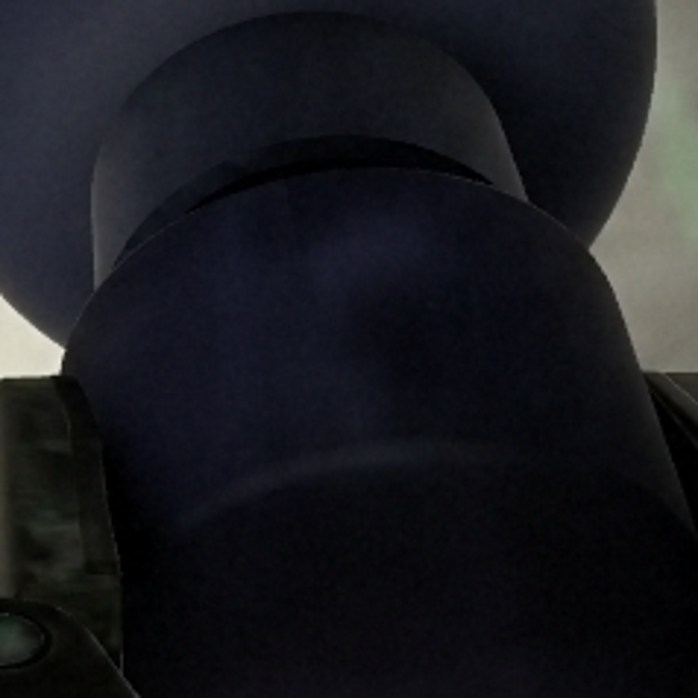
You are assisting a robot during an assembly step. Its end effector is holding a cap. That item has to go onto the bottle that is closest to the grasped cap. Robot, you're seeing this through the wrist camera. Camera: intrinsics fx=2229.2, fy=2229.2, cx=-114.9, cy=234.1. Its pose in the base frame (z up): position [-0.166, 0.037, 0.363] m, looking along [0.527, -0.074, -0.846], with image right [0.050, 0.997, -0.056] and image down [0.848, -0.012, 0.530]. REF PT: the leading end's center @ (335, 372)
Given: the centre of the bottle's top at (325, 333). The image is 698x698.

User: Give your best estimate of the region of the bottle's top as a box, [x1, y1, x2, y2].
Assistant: [96, 134, 557, 512]
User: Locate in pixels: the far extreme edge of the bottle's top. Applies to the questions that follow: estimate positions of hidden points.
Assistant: (360, 509)
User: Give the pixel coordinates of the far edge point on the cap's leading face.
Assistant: (369, 546)
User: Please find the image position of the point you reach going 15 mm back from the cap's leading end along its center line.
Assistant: (365, 522)
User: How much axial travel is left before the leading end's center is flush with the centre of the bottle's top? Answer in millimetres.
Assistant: 8.4 mm
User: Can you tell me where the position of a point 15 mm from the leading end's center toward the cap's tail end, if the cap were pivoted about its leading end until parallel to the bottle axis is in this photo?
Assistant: (359, 495)
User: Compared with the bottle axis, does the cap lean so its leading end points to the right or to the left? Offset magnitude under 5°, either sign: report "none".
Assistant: none
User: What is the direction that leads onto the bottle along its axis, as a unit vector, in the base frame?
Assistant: [0.00, 0.00, -1.00]
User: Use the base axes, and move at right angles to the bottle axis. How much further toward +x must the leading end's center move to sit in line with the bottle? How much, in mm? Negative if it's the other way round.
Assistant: 2.3
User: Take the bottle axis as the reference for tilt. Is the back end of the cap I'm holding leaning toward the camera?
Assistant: No.
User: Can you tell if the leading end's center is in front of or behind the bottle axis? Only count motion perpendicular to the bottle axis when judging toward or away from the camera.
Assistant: In front
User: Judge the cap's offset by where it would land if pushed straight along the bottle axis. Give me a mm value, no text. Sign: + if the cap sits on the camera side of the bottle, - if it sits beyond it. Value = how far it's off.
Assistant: 2.3
